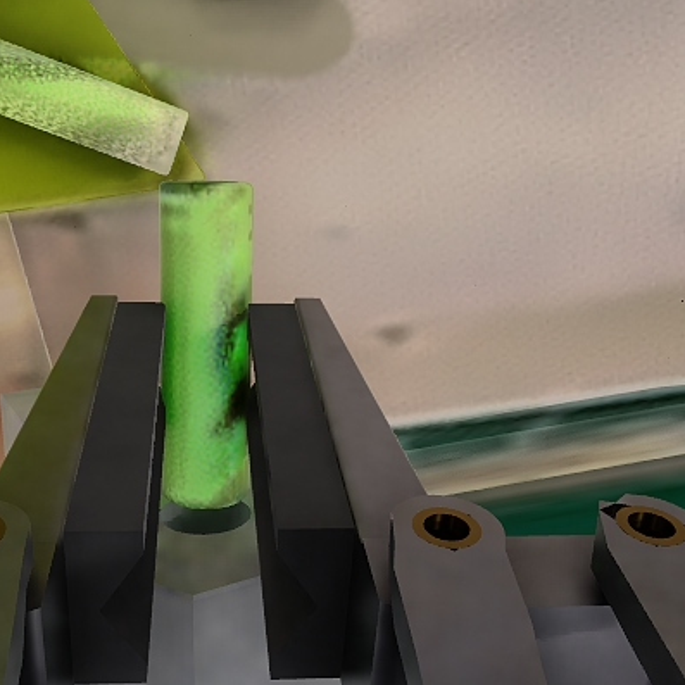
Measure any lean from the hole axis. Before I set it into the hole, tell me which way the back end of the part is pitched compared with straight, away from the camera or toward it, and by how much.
Away from the camera by 3°
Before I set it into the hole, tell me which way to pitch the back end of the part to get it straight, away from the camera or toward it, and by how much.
Toward the camera by 3°
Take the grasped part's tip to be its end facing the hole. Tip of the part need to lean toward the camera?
No
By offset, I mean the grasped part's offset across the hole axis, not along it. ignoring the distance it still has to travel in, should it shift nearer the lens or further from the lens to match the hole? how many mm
nearer the lens, 4.1 mm
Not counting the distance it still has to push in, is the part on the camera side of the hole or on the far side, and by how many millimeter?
On the far side, 4.1 mm.
